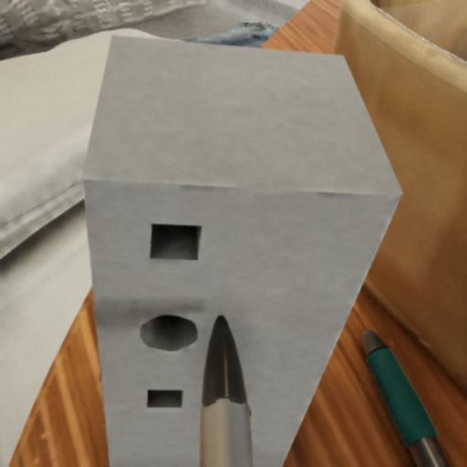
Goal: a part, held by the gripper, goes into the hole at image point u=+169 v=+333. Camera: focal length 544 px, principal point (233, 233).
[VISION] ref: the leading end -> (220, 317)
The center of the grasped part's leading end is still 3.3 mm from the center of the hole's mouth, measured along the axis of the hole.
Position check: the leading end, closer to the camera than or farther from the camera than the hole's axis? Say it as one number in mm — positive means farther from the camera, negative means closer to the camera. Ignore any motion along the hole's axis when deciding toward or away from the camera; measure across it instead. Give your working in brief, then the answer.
Leading end at (220, 317), hole at (169, 333)
Gap along the axis ≈ 3.3 mm
Pushed straight in, it lands at (220, 303)
Its miss has a component of 29.1 px closer to the camera
Scale that way ≈ 3.11 px/mm
Offset = 29.1 / 3.11 = 9.4 mm
So: -9.4

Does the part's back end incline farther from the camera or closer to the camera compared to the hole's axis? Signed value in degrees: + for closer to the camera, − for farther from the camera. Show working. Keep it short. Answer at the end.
Leading end at (220, 317)
20 mm back along its center line: (225, 421)
If it were straight, that would be at (226, 421)
The difference has a component of 0.1 px closer to the camera
At about 2.98 px/mm, that's 0.1 / 2.98 = 0.0 mm
Its back end leans asin(0.0 / 20) = 0° that way
So: 0
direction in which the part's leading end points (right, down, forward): [-0.05, -0.70, 0.71]
